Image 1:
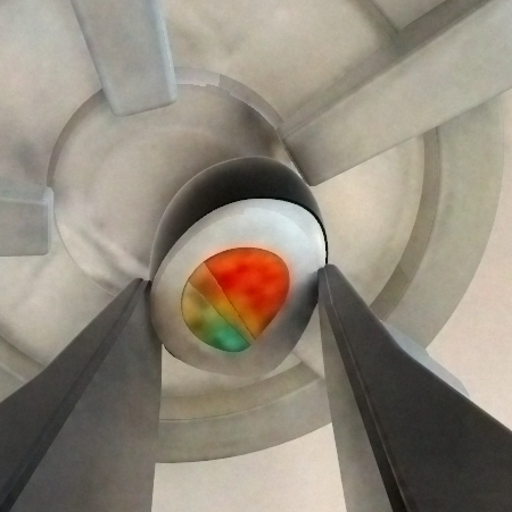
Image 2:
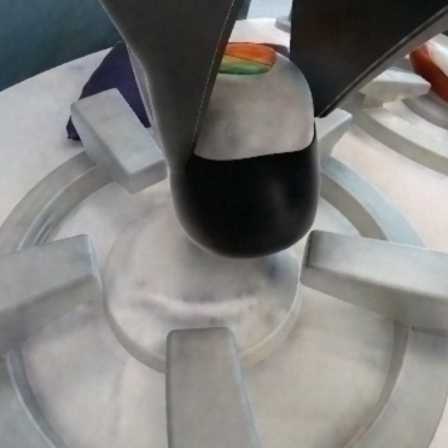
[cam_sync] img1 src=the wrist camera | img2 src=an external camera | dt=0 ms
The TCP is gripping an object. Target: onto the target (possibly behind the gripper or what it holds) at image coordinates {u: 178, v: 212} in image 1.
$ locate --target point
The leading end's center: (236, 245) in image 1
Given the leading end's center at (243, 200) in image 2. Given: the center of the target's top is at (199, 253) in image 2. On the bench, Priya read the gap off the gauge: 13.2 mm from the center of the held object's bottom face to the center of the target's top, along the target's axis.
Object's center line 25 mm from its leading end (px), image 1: (245, 302)
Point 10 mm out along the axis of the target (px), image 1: (179, 233)
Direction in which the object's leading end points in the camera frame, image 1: [-0.03, -0.36, 0.93]
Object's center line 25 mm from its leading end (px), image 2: (250, 85)
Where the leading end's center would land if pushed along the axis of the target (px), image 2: (239, 242)
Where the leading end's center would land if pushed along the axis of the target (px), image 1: (229, 216)
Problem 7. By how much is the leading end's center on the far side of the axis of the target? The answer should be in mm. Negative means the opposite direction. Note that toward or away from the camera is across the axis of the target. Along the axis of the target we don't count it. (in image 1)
+2.4
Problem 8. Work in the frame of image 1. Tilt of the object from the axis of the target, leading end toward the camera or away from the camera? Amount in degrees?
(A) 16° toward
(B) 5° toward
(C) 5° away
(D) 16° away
C
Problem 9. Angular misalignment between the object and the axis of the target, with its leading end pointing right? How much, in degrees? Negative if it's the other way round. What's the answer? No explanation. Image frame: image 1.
+1
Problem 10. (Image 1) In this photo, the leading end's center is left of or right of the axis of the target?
Right
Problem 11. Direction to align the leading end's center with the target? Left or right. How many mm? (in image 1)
Left, 9.6 mm
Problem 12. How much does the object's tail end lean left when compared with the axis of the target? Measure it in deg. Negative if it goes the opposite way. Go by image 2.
+4
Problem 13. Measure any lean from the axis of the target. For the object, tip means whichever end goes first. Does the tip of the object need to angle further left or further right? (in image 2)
Further left
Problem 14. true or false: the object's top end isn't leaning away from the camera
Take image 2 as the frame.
false
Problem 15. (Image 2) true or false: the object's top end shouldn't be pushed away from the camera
true
